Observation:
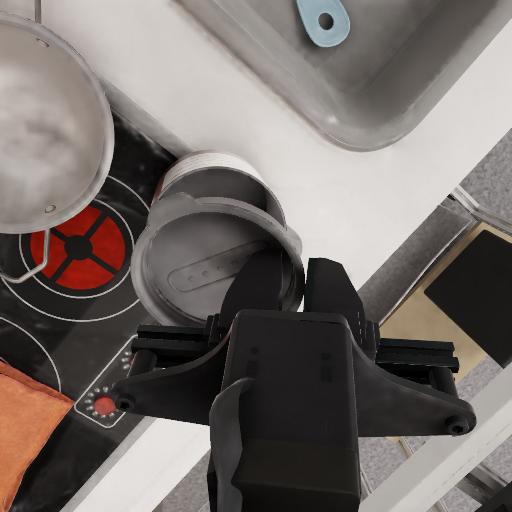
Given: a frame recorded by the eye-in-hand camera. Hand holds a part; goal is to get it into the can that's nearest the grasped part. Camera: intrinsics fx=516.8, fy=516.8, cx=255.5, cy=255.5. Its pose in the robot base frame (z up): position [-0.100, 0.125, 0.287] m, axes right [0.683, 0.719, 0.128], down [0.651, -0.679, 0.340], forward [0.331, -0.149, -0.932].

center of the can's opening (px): [217, 236]
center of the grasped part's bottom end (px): [220, 266]
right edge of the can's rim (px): [283, 224]
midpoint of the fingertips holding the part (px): [293, 271]
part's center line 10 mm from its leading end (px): [217, 281]
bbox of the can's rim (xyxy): [147, 168, 283, 298]
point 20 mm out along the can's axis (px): [220, 250]
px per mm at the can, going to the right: 2.2
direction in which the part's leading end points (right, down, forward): [0.09, -0.56, 0.82]
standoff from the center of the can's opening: 3.96 cm
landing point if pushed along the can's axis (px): [215, 235]
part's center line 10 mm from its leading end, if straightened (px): [222, 275]
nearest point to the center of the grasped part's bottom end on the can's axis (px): [223, 267]

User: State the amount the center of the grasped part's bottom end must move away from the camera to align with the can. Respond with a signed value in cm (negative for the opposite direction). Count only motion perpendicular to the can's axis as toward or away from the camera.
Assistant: 0.05

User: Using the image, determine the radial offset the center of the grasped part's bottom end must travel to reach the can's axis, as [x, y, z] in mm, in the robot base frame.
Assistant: [0.9, 0.4, 0.0]

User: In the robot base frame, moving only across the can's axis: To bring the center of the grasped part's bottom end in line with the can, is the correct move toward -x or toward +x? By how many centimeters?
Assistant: +x, 0.09 cm

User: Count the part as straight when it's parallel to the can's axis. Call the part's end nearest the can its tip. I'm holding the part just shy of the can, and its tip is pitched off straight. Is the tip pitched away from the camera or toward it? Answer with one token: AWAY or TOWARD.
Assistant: TOWARD

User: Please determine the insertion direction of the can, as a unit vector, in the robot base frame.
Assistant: [0.00, 0.00, -1.00]

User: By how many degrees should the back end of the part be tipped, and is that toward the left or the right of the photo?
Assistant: 14°, toward the right.

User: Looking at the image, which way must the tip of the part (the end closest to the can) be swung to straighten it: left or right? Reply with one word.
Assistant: left
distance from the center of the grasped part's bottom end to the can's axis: 0.10 cm
